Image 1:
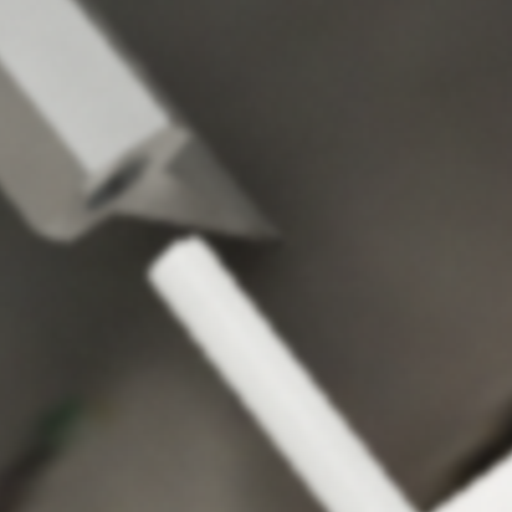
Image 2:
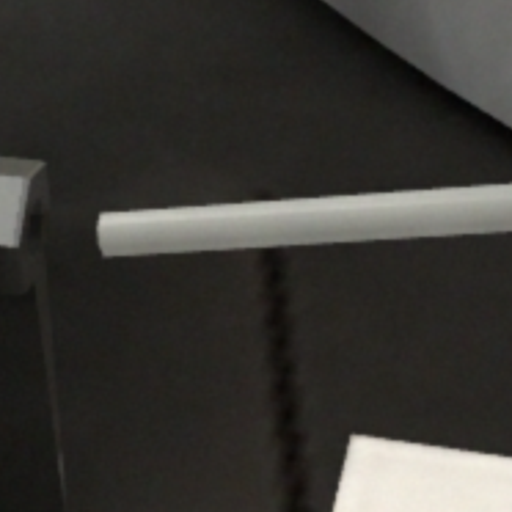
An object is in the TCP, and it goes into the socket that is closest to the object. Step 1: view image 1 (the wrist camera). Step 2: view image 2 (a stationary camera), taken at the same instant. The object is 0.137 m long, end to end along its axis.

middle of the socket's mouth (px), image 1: (117, 183)
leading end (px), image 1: (176, 260)
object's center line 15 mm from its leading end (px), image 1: (297, 416)
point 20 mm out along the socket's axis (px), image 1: (292, 399)
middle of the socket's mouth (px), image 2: (35, 228)
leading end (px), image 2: (105, 235)
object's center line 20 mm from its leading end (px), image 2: (305, 221)
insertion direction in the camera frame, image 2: [-0.96, -0.10, 0.25]
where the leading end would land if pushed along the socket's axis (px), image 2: (34, 226)
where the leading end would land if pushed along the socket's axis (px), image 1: (115, 184)
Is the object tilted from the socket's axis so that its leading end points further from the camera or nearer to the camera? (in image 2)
further
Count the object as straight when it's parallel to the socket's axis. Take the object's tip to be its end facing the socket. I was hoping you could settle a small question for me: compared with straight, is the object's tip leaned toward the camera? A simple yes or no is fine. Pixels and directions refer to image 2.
No
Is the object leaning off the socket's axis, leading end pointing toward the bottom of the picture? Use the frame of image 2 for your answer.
yes
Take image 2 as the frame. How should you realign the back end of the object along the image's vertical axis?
Tilt it down
